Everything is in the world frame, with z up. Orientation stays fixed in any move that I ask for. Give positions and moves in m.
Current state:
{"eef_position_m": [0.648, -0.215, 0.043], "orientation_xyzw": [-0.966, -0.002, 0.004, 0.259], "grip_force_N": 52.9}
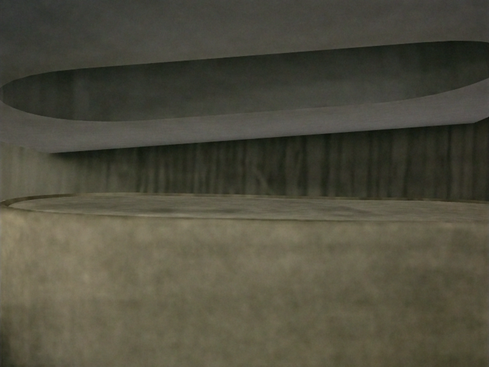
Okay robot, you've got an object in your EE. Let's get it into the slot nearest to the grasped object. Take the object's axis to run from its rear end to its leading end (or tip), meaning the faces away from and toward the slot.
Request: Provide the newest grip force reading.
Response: 52.9 N
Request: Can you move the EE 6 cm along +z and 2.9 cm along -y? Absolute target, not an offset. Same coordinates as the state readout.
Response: [0.648, -0.244, 0.103]
